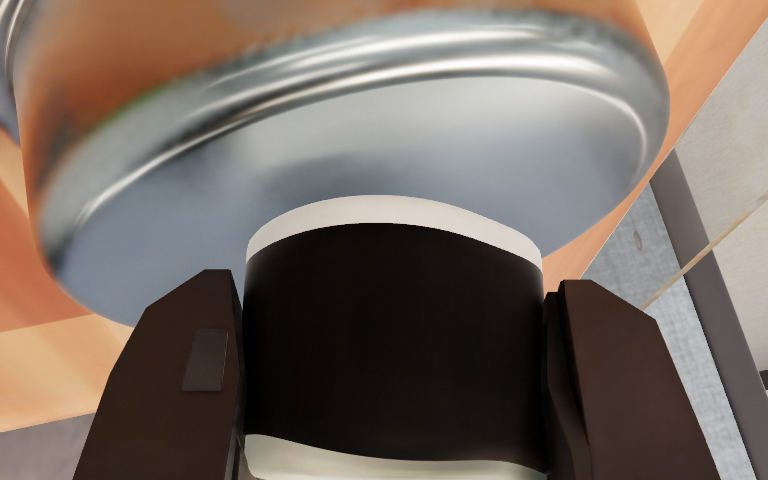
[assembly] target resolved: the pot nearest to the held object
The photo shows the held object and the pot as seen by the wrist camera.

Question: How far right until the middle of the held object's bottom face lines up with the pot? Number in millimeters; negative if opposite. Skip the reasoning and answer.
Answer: -2
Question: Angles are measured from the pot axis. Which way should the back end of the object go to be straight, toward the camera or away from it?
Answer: Toward the camera, by 3°.
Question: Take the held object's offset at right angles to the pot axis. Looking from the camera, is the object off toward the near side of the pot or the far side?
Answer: Near side
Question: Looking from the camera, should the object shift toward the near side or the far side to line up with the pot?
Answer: Far side
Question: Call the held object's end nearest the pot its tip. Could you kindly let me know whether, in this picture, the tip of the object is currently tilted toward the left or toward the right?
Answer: The tip is tilted toward the right.
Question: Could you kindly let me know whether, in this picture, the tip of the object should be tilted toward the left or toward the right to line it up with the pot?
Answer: The tip should be tilted toward the left.
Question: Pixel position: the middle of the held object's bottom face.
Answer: [394, 251]
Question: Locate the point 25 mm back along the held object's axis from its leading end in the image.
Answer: [392, 471]
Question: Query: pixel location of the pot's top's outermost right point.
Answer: [659, 163]
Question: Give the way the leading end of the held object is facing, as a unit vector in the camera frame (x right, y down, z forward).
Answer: [0.01, -0.95, 0.32]
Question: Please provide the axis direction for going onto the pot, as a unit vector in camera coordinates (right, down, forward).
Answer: [-0.23, -0.90, 0.37]
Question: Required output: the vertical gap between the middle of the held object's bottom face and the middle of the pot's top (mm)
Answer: 9 mm
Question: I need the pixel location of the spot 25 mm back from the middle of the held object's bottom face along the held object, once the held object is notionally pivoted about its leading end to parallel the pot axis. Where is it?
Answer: [450, 463]
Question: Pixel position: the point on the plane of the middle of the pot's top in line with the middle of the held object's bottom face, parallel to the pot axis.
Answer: [376, 185]
